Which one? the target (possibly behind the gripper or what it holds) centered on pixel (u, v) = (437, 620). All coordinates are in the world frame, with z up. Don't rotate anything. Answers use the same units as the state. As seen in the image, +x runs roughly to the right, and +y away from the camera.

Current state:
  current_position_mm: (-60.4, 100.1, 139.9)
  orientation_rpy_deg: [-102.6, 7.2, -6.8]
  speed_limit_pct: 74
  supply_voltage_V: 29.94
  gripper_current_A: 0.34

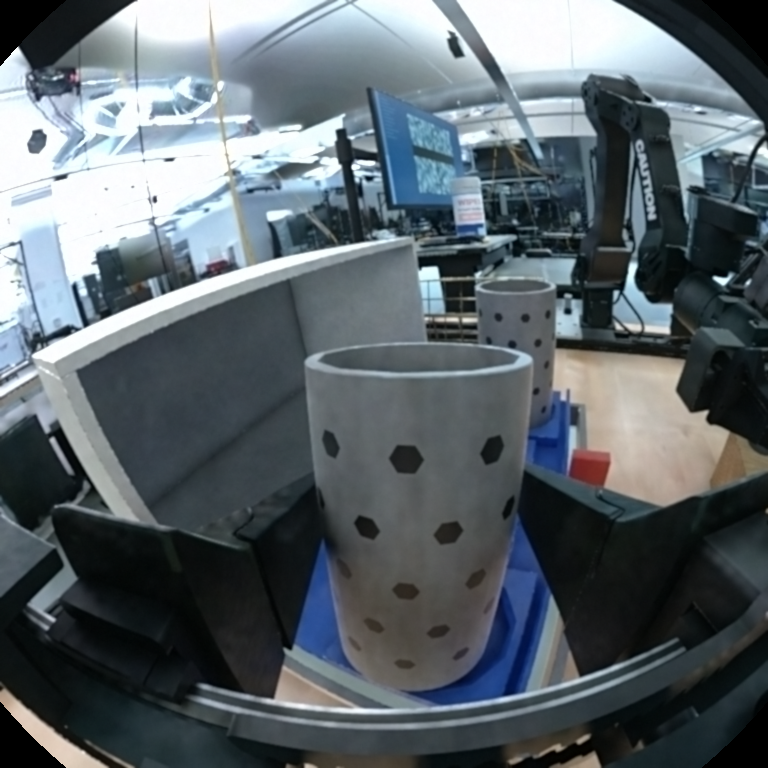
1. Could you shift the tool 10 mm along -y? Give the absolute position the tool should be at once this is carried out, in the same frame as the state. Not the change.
(-60.4, 90.1, 139.9)
